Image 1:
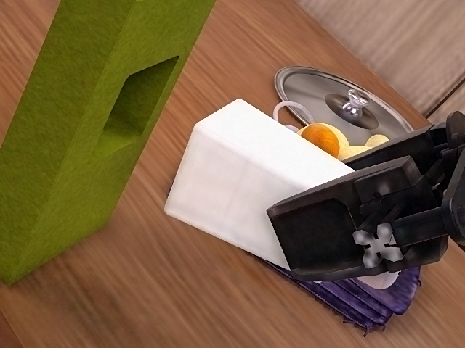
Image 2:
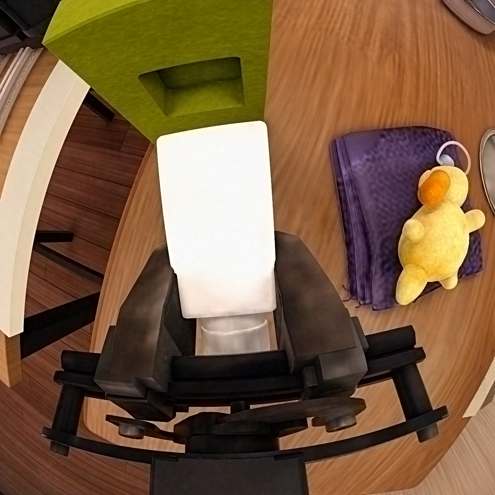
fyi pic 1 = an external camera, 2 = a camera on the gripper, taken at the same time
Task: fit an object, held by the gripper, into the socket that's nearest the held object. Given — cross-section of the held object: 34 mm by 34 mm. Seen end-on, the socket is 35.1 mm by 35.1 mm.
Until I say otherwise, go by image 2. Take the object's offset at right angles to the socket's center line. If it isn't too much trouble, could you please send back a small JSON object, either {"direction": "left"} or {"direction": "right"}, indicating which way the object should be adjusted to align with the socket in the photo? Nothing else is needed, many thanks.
{"direction": "left"}
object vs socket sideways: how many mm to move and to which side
6 mm, left
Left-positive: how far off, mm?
-6 mm
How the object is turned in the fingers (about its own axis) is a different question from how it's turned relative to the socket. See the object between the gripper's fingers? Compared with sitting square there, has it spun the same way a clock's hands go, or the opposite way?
It has spun the opposite way to a clock's hands, by 2°.
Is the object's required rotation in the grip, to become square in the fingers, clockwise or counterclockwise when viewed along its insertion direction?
Clockwise
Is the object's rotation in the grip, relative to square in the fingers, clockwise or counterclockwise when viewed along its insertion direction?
Counterclockwise
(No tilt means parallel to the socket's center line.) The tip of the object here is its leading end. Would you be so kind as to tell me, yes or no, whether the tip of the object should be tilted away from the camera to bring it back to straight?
No
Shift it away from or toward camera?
Toward
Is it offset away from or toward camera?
Away
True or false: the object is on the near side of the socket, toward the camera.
False
